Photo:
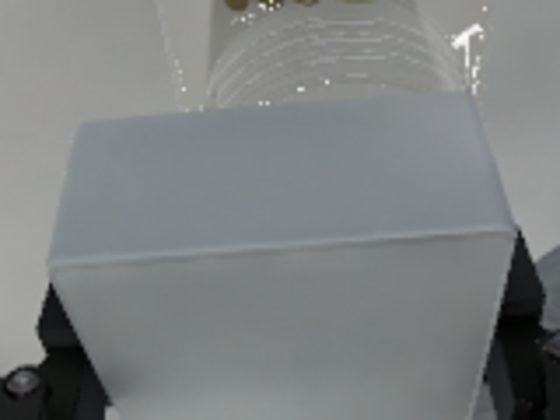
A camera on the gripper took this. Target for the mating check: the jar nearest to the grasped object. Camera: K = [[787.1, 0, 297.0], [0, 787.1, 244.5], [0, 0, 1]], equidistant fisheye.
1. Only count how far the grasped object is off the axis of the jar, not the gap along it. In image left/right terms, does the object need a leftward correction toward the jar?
No

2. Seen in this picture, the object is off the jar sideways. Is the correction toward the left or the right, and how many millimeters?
Toward the right, 10.5 mm

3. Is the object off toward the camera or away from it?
away

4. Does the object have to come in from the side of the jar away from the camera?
Yes

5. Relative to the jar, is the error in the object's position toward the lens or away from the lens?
Away from the lens
